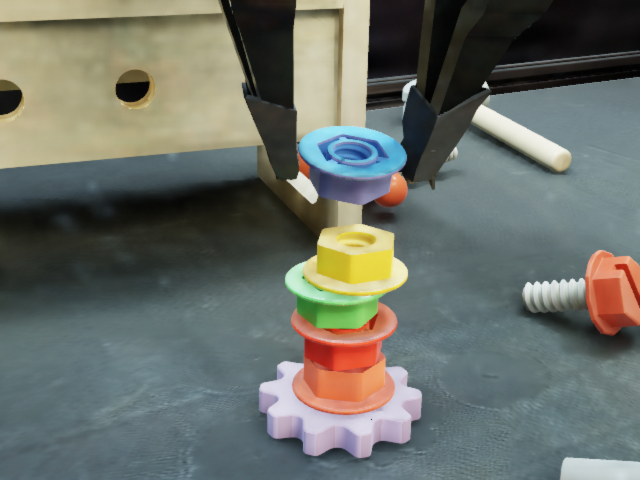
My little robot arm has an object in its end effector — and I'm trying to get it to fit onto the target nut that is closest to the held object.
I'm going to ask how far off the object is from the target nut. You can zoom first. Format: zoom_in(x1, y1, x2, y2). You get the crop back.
zoom_in(250, 100, 450, 300)
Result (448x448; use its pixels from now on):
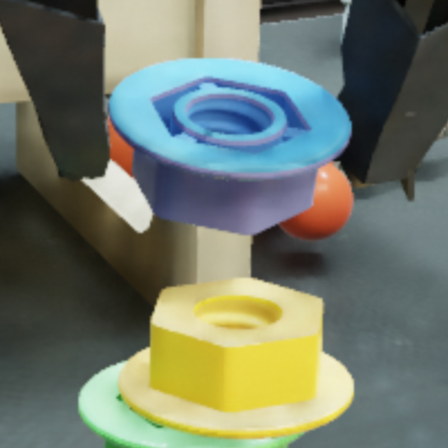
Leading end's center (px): (221, 188)
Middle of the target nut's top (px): (237, 310)
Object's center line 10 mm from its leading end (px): (228, 127)
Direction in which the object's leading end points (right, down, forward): [-0.09, 0.84, 0.54]
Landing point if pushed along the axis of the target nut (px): (218, 286)
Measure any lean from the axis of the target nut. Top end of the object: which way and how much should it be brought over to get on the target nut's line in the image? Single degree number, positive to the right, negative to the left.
-4°
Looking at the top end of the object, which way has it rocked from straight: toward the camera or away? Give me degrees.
Toward the camera, 10°
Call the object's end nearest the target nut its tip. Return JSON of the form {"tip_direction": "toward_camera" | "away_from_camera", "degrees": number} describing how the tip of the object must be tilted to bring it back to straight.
{"tip_direction": "toward_camera", "degrees": 10}
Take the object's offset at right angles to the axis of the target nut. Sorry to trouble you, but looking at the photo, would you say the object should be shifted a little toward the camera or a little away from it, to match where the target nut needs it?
toward
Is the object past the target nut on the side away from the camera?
Yes
